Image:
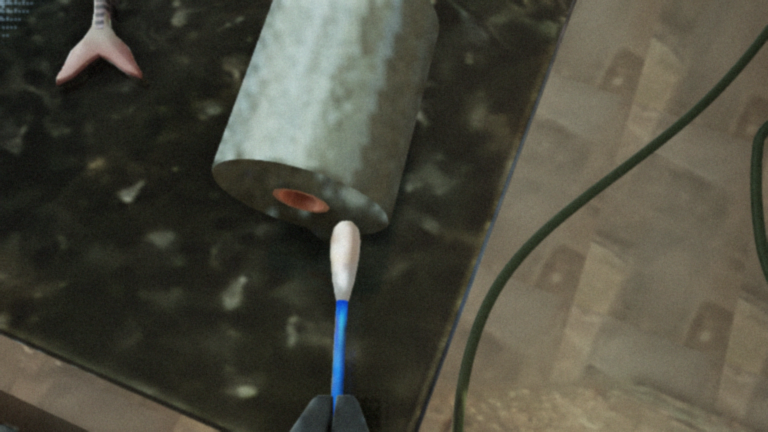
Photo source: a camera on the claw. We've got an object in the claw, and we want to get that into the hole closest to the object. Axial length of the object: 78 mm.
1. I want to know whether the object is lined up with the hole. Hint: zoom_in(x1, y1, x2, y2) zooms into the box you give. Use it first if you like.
zoom_in(210, 150, 470, 410)
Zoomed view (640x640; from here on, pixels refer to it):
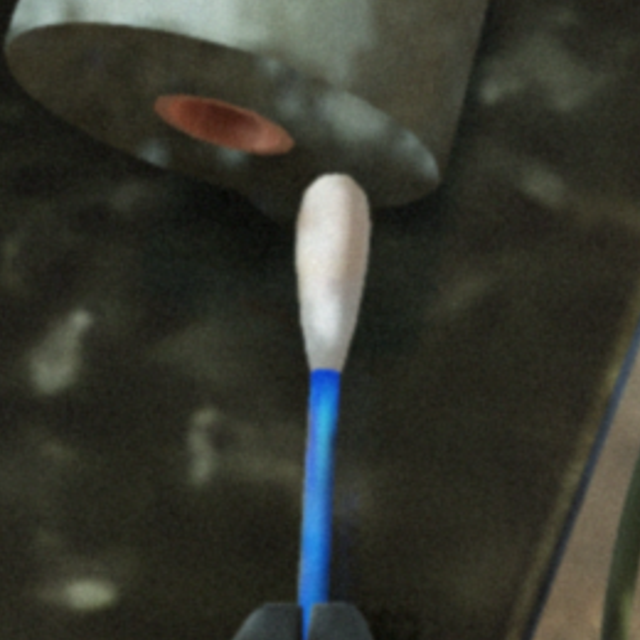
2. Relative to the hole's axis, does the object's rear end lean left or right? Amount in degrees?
11° right
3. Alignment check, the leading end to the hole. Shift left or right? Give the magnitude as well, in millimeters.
10 mm left
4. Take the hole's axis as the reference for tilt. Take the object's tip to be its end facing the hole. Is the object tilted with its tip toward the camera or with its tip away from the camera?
It's tilted 7° with its tip away from the camera.
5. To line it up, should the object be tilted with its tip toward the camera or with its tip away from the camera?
Tilt it 7° with its tip toward the camera.
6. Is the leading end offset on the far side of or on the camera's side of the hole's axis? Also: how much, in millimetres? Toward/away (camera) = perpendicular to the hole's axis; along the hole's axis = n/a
5 mm to the camera's side
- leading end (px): (336, 176)
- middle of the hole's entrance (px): (223, 125)
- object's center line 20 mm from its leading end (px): (323, 416)
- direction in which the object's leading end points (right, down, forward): [0.02, -0.92, 0.40]
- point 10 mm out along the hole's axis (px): (189, 235)
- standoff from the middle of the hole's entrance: 3 mm
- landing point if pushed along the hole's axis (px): (345, 143)
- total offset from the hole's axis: 11 mm
